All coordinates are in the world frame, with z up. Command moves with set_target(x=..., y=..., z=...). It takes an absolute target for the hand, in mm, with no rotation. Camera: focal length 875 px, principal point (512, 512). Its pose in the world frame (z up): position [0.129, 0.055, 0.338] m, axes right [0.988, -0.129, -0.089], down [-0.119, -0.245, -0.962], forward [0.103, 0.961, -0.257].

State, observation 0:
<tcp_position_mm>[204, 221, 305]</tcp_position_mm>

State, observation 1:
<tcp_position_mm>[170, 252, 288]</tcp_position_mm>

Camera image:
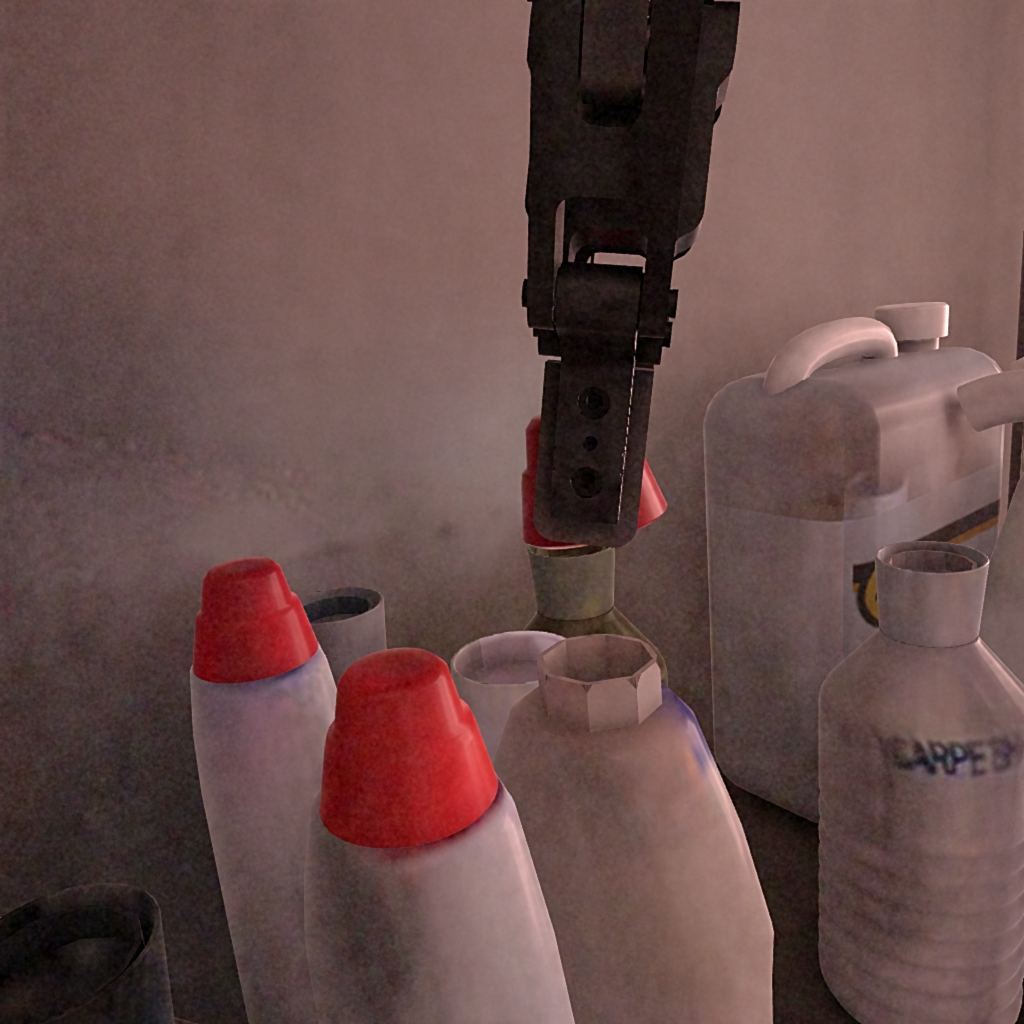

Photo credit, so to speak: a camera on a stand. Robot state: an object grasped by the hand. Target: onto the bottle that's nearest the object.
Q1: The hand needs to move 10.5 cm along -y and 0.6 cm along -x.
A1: set_target(x=164, y=147, z=288)
